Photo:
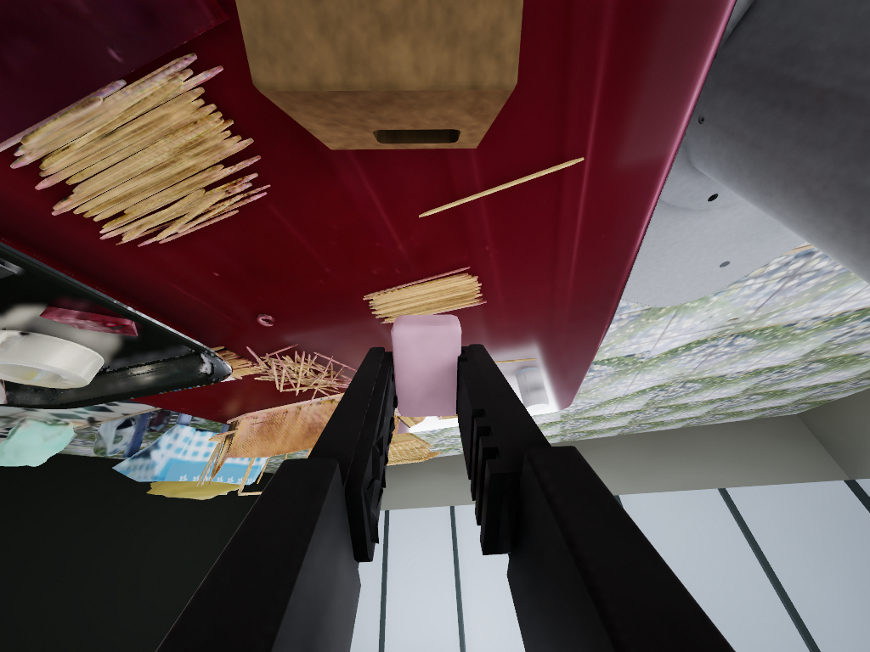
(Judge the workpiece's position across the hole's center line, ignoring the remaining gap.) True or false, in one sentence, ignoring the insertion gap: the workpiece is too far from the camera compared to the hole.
False, it is not too far from the camera.
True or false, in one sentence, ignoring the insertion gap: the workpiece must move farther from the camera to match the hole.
True, it must move farther from the camera.
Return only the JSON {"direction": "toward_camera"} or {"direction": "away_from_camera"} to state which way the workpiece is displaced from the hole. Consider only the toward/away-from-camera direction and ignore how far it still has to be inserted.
{"direction": "toward_camera"}
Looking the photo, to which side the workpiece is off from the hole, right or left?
Right
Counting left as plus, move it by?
1 mm
